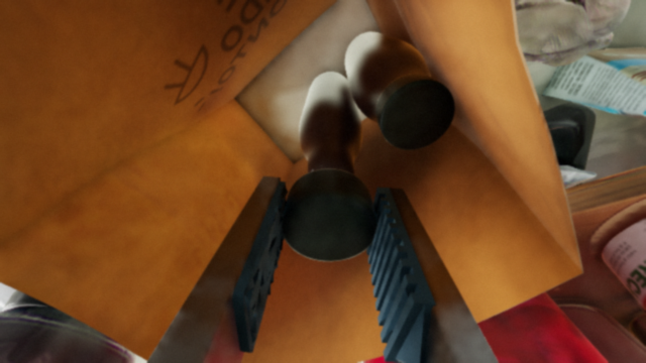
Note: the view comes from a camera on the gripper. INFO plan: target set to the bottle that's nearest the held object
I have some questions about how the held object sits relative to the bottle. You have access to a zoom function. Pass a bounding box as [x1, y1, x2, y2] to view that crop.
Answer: [240, 80, 430, 270]
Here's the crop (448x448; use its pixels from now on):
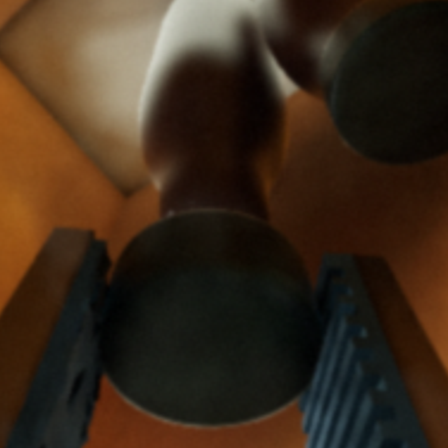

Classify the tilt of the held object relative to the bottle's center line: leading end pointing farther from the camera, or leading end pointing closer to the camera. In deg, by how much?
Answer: 1° farther

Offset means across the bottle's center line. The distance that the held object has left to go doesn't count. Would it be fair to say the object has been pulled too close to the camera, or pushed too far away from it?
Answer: pulled

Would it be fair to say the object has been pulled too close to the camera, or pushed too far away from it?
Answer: pulled
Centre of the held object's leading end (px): (209, 290)
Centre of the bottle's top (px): (213, 238)
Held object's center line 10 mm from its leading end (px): (210, 334)
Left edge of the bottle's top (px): (166, 237)
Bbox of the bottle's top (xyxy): [167, 198, 260, 273]
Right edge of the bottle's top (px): (260, 238)
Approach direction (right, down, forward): [0.03, -0.59, 0.81]
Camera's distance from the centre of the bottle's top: 12.1 cm
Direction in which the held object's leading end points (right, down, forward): [0.01, -0.57, 0.82]
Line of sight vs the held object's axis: 40°

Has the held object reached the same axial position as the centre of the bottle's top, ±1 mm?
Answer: No
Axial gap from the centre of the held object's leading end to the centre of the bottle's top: 33.9 mm
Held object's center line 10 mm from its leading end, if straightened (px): (209, 335)
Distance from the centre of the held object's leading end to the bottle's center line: 13.9 mm
